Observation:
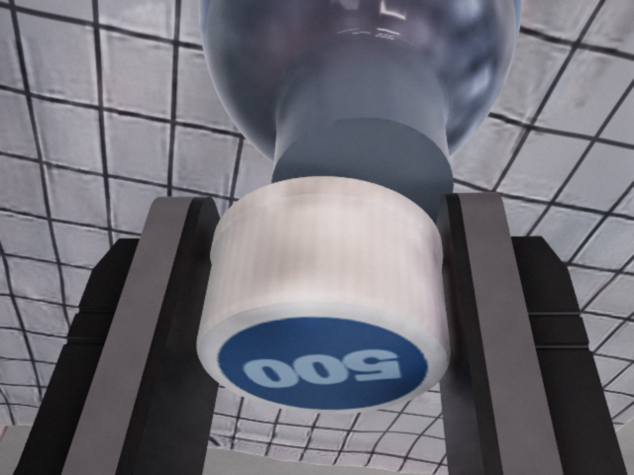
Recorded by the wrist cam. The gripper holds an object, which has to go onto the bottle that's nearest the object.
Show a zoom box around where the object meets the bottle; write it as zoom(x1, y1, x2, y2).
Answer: zoom(110, 70, 480, 440)
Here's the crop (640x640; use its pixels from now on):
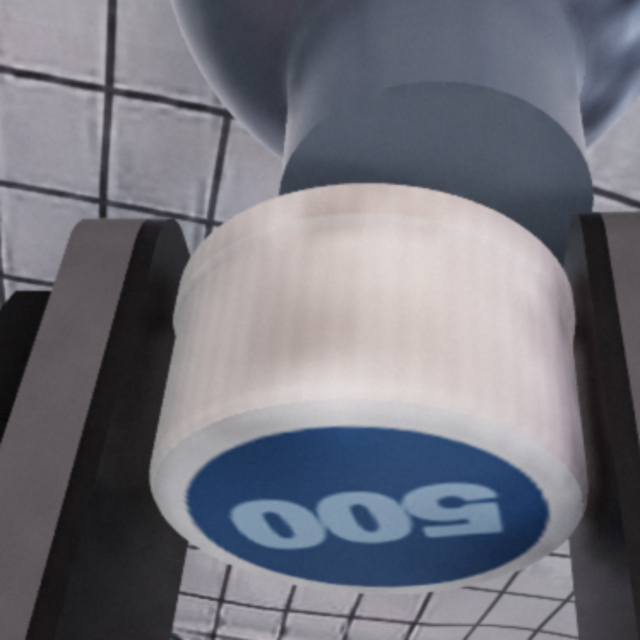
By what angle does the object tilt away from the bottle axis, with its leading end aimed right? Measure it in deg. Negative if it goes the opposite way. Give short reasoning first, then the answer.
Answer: Leading end at (375, 319)
10 mm back along its center line: (370, 428)
If it were straight, that would be at (371, 421)
The difference has a component of 1.5 px left
At about 13.67 px/mm, that's 1.5 / 13.67 = 0.1 mm
Its rear end leans asin(0.1 / 10) = 1° that way, so its leading end points right
Answer: 1
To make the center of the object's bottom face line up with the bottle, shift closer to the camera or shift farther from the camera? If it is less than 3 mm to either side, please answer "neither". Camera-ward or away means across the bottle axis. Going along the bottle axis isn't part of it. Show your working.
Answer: Leading end at (375, 319), bottle at (434, 214)
Gap along the axis ≈ 6.3 mm
Pushed straight on, it lands at (376, 264)
Its miss has a component of 50.6 px farther from the camera
Scale that way ≈ 8.9 px/mm
Offset = 50.6 / 8.9 = 5.7 mm
Answer: Closer
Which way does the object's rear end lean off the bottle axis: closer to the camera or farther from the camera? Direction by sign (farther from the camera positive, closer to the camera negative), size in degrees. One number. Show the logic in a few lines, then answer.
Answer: If it were straight, the object would be seen about 48° from end-on
It's seen about 53° from end-on
Its rear end leans 53 - 48 = 5° farther from the camera, so its leading end points closer to the camera
Answer: 5
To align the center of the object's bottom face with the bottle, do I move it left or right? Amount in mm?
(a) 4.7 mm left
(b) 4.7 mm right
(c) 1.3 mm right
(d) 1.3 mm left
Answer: b
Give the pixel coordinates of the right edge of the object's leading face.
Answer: (572, 323)
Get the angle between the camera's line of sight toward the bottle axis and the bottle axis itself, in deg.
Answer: 41
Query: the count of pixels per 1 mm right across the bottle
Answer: 12.5
